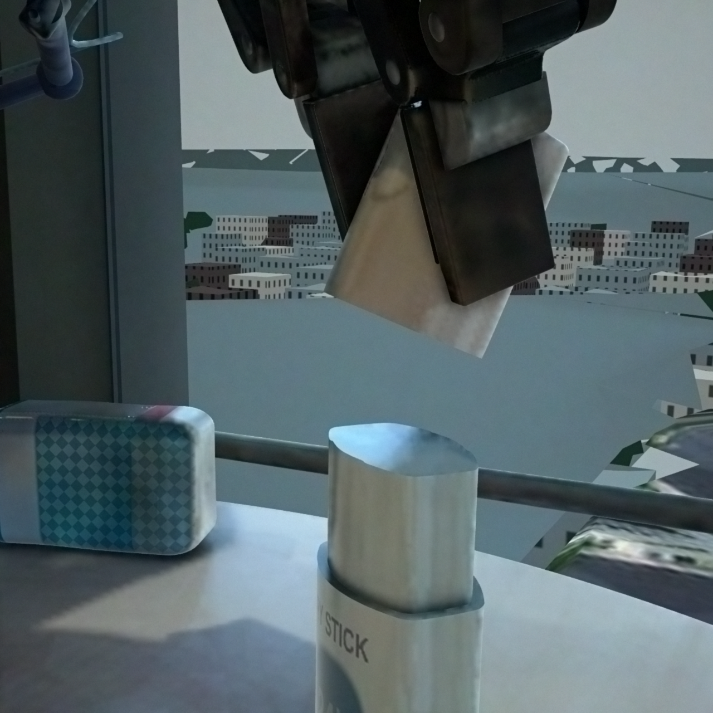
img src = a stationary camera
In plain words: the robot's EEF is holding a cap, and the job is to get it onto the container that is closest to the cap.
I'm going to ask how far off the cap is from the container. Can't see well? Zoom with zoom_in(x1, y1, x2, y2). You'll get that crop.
zoom_in(200, 180, 590, 570)
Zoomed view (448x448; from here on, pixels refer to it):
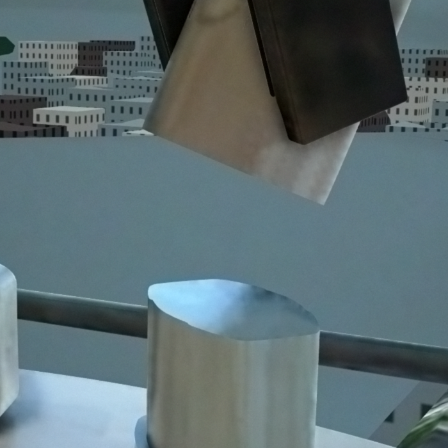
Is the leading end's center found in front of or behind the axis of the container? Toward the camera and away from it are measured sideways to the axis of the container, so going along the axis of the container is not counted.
behind
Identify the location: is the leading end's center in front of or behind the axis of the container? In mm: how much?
behind, 9 mm
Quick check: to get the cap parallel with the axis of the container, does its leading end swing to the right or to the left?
right
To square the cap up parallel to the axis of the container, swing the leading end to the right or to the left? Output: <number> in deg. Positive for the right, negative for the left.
21
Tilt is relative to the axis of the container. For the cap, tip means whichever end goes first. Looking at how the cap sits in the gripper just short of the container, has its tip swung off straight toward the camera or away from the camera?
Its tip has swung 6° toward the camera.
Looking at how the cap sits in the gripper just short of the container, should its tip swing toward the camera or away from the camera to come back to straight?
Its tip should swing 6° away from the camera.
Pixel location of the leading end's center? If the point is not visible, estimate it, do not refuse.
(226, 165)
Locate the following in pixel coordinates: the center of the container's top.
(228, 304)
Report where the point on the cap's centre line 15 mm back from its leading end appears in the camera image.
(259, 89)
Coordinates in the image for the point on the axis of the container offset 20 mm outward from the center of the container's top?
(231, 193)
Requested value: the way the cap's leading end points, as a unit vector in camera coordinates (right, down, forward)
[-0.39, 0.92, 0.07]
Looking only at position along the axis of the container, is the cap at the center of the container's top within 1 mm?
no
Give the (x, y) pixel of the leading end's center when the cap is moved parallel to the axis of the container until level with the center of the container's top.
(223, 291)
